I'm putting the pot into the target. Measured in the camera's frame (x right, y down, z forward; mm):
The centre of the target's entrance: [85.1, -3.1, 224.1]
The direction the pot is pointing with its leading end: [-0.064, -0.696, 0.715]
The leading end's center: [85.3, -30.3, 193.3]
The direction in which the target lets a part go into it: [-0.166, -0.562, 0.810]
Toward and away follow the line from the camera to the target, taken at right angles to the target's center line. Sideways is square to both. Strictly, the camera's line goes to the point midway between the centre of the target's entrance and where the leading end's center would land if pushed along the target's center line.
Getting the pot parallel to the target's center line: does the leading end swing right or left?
left
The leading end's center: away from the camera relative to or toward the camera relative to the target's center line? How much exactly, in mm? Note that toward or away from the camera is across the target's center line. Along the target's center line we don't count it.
toward, 28.1 mm
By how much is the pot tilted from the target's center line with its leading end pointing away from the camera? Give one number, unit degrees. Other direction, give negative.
-2
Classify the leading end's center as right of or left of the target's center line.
right
